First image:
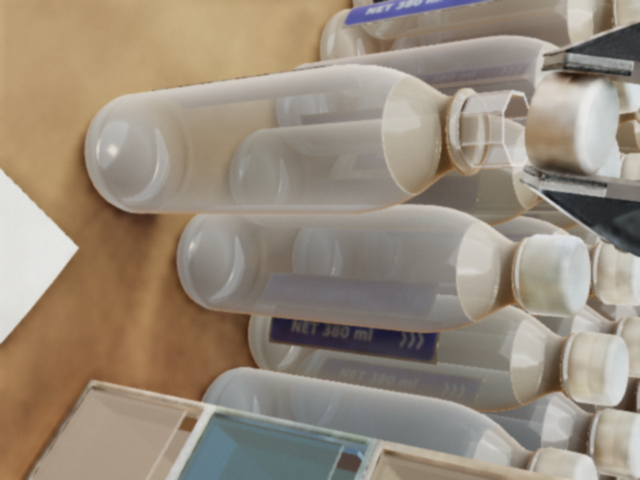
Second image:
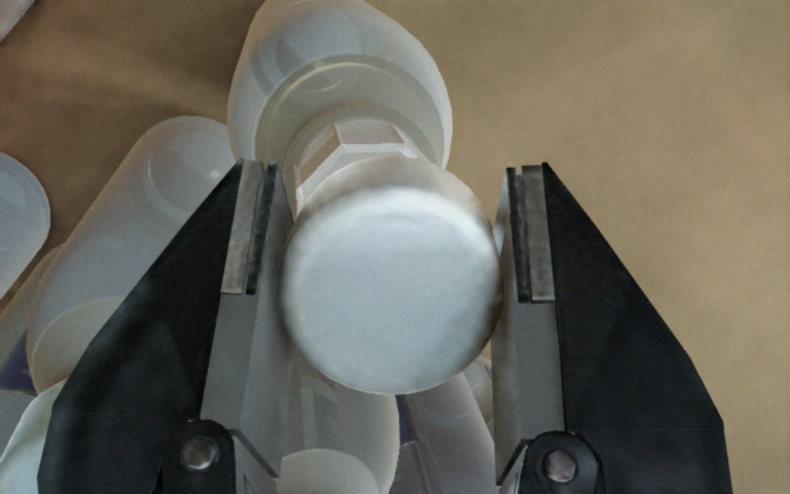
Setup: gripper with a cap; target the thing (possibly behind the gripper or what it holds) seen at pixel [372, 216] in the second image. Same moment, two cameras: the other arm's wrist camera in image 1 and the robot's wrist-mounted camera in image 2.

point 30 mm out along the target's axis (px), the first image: [610, 122]
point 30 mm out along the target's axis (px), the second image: [402, 299]
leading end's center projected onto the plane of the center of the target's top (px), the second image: [385, 232]

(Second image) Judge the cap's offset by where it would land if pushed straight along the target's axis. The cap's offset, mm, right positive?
1.1 mm

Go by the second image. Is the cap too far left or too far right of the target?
right
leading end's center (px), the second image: [393, 253]
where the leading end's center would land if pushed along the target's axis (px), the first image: [521, 123]
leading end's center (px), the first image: [547, 121]
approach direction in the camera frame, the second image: [-0.16, -0.40, 0.90]
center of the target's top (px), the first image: [518, 129]
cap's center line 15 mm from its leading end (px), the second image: [389, 292]
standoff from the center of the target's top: 0.0089 m

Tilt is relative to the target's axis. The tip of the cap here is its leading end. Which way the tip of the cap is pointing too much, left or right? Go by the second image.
It points too much to the right.
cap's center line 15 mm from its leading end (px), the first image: [592, 126]

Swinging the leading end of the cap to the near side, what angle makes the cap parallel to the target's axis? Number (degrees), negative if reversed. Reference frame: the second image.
7

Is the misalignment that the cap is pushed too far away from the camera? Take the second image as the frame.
Yes
